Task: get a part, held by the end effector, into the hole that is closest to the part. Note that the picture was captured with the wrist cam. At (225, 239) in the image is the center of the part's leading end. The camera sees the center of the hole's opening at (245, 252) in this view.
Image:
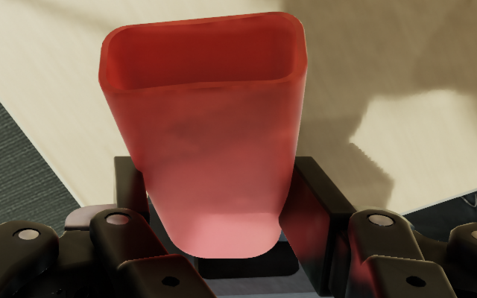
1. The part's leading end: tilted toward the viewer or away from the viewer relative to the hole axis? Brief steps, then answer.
Leading end at (225, 239)
50 mm back along its center line: (216, 174)
If it were straight, that would be at (212, 165)
The difference has a component of 9.7 px toward the viewer
At about 2.98 px/mm, that's 9.7 / 2.98 = 3.3 mm
Its tail end leans asin(3.3 / 50) = 4° that way, so its leading end points away from the viewer
So: Away
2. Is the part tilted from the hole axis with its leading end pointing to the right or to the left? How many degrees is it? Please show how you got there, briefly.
Leading end at (225, 239)
50 mm back along its center line: (216, 174)
If it were straight, that would be at (212, 165)
The difference has a component of 2.9 px to the right
At about 3.56 px/mm, that's 2.9 / 3.56 = 0.8 mm
Its tail end leans asin(0.8 / 50) = 1° that way, so its leading end points to the left
So: Left, 1°
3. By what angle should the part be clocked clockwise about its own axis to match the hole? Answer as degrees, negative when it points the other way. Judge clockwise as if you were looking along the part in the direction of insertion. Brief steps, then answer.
Across its leading end, its midline runs from (198, 240) to (254, 239)
Matched to the hole, that would run from (198, 241) to (254, 238)
So it's rolled about 2° clockwise
So: -2
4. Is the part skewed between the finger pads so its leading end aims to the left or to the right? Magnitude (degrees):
Right, 13°
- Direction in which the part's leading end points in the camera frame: [0.22, 0.50, 0.84]
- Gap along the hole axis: 13.0 mm
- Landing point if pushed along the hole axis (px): (228, 254)
